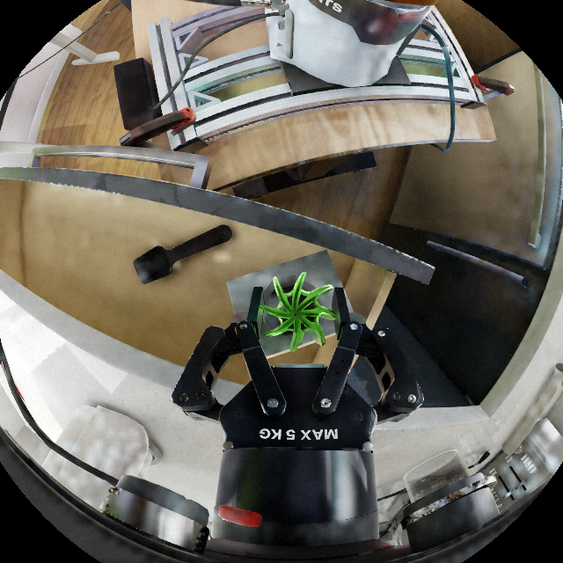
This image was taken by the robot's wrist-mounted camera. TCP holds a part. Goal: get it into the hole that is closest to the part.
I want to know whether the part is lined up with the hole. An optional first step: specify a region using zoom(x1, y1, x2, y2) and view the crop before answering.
zoom(230, 240, 380, 390)
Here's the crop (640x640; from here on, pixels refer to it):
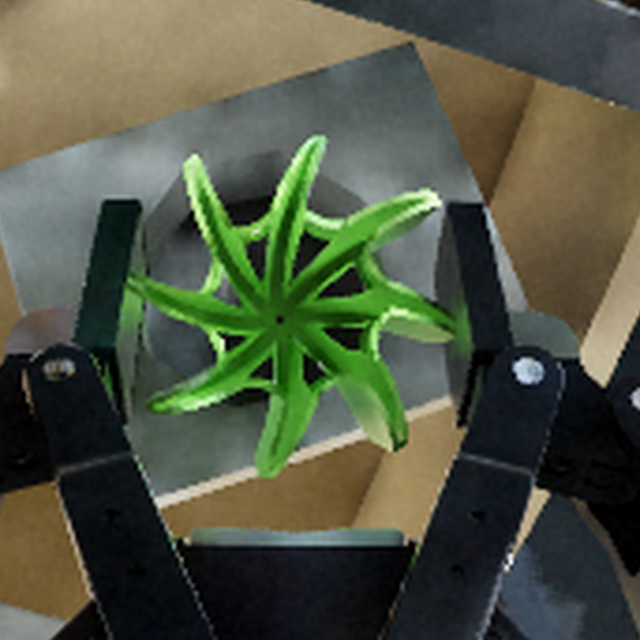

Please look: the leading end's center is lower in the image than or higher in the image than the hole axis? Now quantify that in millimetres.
lower, 11 mm

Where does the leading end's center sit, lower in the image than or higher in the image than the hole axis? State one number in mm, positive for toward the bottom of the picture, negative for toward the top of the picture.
11

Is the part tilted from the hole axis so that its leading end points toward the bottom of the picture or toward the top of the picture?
up

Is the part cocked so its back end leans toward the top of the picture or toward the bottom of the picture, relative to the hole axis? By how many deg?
down, 9°
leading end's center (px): [280, 320]
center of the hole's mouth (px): [257, 274]
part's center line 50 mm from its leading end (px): [297, 303]
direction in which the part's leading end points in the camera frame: [0.01, 0.20, 0.98]
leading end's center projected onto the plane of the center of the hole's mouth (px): [280, 323]
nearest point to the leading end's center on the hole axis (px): [258, 269]
